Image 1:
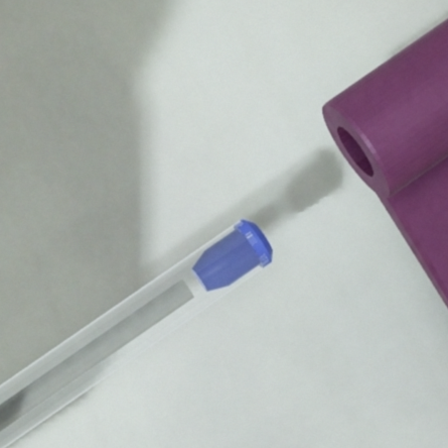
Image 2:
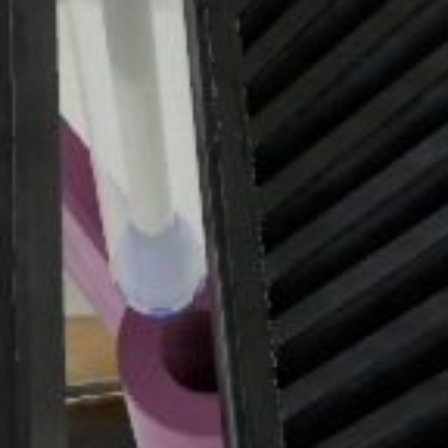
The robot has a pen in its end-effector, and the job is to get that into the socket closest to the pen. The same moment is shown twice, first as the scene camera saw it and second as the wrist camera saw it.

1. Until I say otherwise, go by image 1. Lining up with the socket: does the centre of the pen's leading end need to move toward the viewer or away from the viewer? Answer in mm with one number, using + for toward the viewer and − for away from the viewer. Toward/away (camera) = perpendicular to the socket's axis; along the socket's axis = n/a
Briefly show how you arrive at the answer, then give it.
Image 1: leading end at (262, 236), socket at (355, 151)
Image 2: leading end at (160, 275), socket at (209, 344)
Let g be the gap along the axis, d the offset away from image 1's camera, and s the offset downward in image 1
s ≈ 2.4 mm
In image 1 it looks 17.8 mm out along the axis: 0.97 g + 0.23 d = 17.8
In image 2 it looks -3.1 mm across the axis (right is positive): 0.71 d - 0.71 s = -3.1
Solving: g = 18.8 mm, d = -2.0 mm
Answer: -2.0
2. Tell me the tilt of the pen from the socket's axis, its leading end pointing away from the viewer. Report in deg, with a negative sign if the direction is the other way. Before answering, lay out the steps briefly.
If it were straight, the pen would be seen about 81° from end-on
It's seen about 82° from end-on
Its tail end leans 82 - 81 = 1° away from the viewer, so its leading end points toward the viewer
Answer: -1
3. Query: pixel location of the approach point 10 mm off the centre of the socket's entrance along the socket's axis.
(299, 190)
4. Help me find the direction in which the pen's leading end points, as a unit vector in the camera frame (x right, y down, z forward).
[0.82, -0.56, 0.12]
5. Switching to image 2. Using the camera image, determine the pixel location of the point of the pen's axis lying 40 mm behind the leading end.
(133, 61)
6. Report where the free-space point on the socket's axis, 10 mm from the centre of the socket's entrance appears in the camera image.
(203, 307)
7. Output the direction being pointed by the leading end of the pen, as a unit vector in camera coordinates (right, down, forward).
[0.00, 0.48, 0.88]
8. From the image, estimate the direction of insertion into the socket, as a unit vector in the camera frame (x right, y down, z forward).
[0.01, 0.46, 0.89]
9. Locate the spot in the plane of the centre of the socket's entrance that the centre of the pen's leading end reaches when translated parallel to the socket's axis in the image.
(173, 347)
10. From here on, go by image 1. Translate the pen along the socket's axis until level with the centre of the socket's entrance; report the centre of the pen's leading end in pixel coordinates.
(367, 163)
